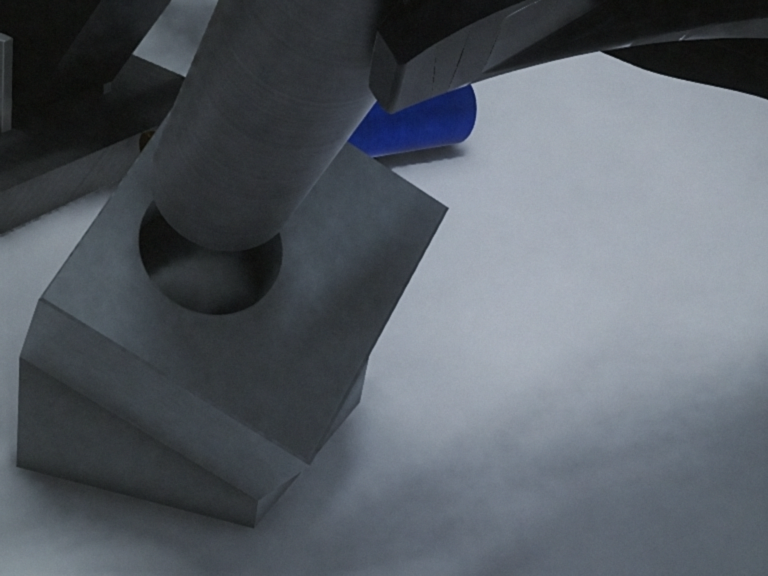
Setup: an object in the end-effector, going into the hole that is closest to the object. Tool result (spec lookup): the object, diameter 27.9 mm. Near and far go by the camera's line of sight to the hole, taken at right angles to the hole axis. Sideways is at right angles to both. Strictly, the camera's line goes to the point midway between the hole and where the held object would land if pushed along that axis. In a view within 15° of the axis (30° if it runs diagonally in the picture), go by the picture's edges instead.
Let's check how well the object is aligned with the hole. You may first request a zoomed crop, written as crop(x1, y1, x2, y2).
crop(0, 0, 460, 460)
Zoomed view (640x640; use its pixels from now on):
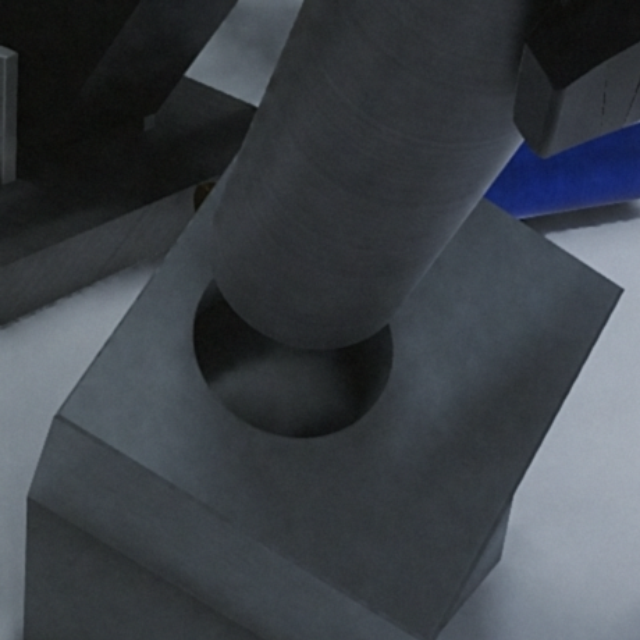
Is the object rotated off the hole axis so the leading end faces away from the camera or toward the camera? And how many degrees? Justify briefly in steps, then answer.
If it were straight, the object would be seen about 27° from end-on
It's seen about 26° from end-on
Its back end leans 27 - 26 = 1° toward the camera, so its leading end points away from the camera
=> 1 deg away
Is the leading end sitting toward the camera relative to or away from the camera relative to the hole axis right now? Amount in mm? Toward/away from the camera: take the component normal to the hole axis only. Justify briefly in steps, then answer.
Leading end at (309,256), hole at (294,341)
Gap along the axis ≈ 13.9 mm
Pushed straight in, it lands at (286,294)
Its miss has a component of 35.8 px away from the camera
Scale that way ≈ 6.39 px/mm
Offset = 35.8 / 6.39 = 5.6 mm
=> 5.6 mm away
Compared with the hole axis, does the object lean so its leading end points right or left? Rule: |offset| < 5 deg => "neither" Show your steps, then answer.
Leading end at (309,256)
50 mm back along its center line: (408,83)
If it were straight, that would be at (412,81)
The difference has a component of 2.5 px left
At about 9.11 px/mm, that's 2.5 / 9.11 = 0.3 mm
Its back end leans asin(0.3 / 50) = 0° that way
=> neither
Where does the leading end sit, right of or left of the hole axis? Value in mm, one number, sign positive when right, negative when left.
-4.4
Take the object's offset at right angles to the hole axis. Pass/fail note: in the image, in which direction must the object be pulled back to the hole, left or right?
Right
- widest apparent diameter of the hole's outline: 206 px
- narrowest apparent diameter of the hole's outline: 185 px
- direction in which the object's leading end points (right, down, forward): [-0.33, 0.31, 0.89]
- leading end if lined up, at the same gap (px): (317,305)
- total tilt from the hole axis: 1 deg
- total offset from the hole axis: 7.1 mm
